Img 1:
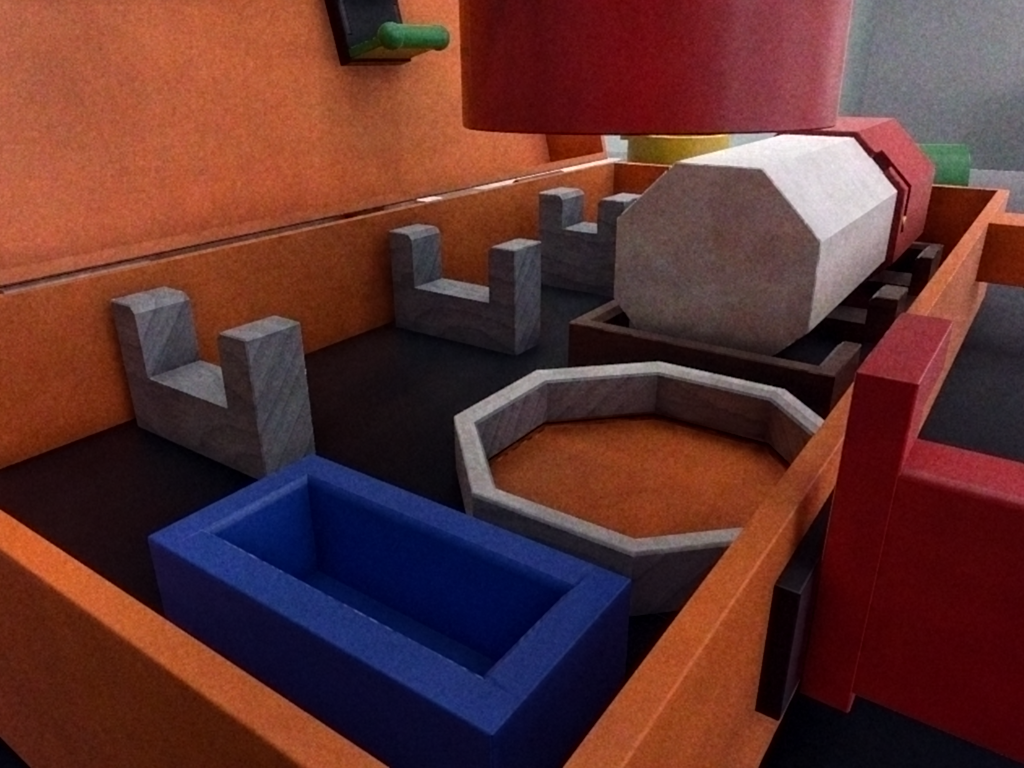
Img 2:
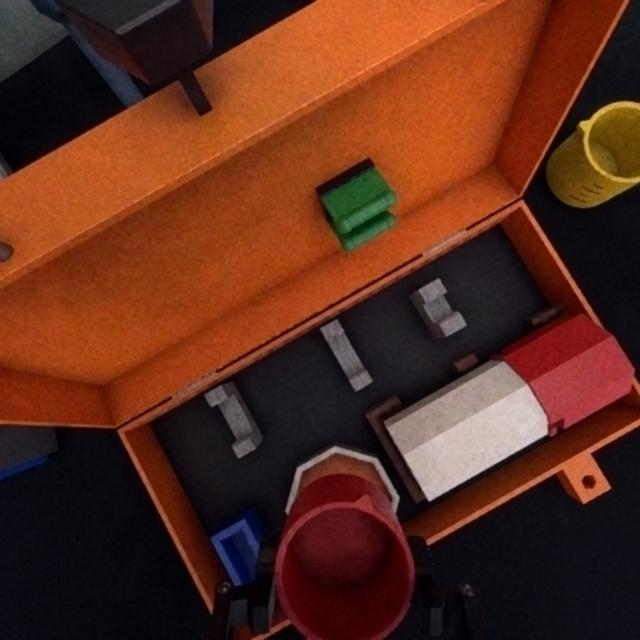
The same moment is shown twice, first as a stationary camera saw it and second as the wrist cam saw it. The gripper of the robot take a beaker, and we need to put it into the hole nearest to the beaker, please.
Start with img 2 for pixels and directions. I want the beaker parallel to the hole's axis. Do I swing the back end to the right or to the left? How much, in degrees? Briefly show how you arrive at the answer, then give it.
Leading end at [341, 530]
30 mm back along its center line: [343, 559]
If it were straight, that would be at [342, 562]
The difference has a component of 0.8 px to the right
At about 2.35 px/mm, that's 0.8 / 2.35 = 0.3 mm
Its back end leans asin(0.3 / 30) = 1° that way, so its leading end points to the left
Final answer: 1° left
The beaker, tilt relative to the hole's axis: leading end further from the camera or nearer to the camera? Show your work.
If it were straight, the beaker would be seen about 23° from end-on
It's seen about 22° from end-on
Its back end leans 23 - 22 = 1° nearer to the camera, so its leading end points further from the camera
Final answer: Further
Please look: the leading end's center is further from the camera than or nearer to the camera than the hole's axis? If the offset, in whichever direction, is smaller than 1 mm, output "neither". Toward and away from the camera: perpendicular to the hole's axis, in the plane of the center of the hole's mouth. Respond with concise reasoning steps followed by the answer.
Img 2: leading end at [341, 530], hole at [342, 504]
Img 1: leading end at [642, 126], hole at [650, 433]
Let g be the gap along the axis, d the offset away from img 2's camera, and s the offset to the right in img 2
s ≈ -0.8 mm
In img 2 it looks 11.9 mm out along the axis: 0.35 g + 0.94 d = 11.9
In img 1 it looks 47.5 mm out along the axis: 0.9 g - 0.35 d + 0.27 s = 47.5
Solving: g = 50.6 mm, d = -6.2 mm
Final answer: Nearer
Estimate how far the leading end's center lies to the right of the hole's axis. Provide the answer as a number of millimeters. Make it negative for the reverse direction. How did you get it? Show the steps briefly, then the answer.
Leading end at [341, 530], hole at [342, 504]
Gap along the axis ≈ 50.8 mm
Pushed straight in, it lands at [340, 494]
Its miss has a component of 1.3 px to the left
Scale that way ≈ 1.61 px/mm
Offset = 1.3 / 1.61 = 0.8 mm
Final answer: -0.8
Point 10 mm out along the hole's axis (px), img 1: [653, 380]
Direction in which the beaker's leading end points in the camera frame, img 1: [0.01, 0.93, 0.36]
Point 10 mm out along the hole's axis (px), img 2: [342, 511]
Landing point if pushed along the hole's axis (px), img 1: [626, 421]
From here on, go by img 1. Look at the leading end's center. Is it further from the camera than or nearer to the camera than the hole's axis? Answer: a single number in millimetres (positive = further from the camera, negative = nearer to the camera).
4.4
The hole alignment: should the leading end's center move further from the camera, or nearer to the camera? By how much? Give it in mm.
4.4 mm nearer
